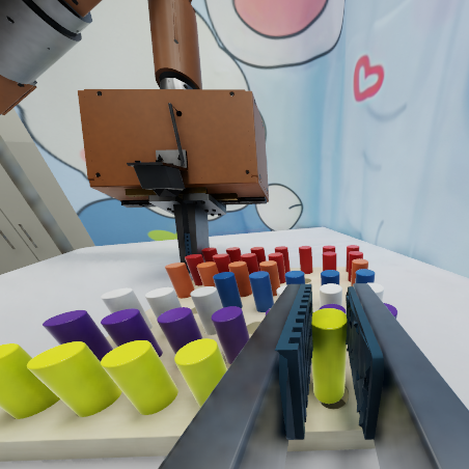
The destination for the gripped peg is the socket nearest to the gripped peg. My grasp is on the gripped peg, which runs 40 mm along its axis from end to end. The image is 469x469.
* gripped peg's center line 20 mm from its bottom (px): (328, 358)
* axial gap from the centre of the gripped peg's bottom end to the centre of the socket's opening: 0.4 mm
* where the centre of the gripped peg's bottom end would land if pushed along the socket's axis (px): (329, 390)
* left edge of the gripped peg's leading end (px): (313, 390)
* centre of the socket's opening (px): (333, 393)

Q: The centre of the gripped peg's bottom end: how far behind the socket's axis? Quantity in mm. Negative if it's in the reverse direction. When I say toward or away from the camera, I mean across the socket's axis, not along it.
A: 1.8
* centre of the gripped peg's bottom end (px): (329, 390)
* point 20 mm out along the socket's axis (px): (333, 362)

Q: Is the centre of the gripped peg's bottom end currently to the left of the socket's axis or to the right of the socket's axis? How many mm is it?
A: 1.9 mm left
